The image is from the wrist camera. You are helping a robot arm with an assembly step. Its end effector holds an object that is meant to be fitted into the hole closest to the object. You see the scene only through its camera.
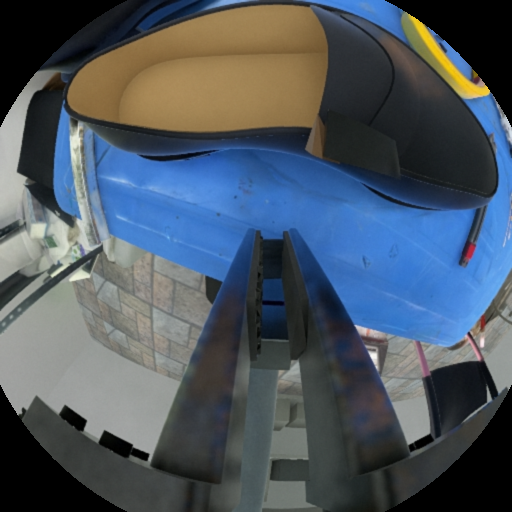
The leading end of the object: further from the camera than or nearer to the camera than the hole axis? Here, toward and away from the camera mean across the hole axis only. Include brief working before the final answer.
Leading end at x=272, y=279, hole at x=272, y=303
Gap along the axis ≈ 13.0 mm
Pushed straight in, it lands at x=271, y=300
Its miss has a component of 2.6 px further from the camera
Scale that way ≈ 1.25 px/mm
Offset = 2.6 / 1.25 = 2.1 mm
Answer: Further
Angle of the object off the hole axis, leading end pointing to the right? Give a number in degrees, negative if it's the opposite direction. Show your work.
Leading end at x=272, y=279
20 mm back along its center line: x=273, y=239
If it were straight, that would be at x=272, y=239
The difference has a component of 0.3 px to the right
At about 2.34 px/mm, that's 0.3 / 2.34 = 0.1 mm
Its tail end leans asin(0.1 / 20) = 0° that way
Answer: 0
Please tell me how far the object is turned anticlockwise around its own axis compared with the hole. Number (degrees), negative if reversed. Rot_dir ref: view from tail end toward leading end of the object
10
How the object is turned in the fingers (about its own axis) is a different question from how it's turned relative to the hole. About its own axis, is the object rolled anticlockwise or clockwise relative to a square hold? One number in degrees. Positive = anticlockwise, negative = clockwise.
6
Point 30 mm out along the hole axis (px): x=274, y=247
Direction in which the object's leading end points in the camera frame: [0.01, 0.90, 0.44]
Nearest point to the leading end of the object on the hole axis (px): x=273, y=281
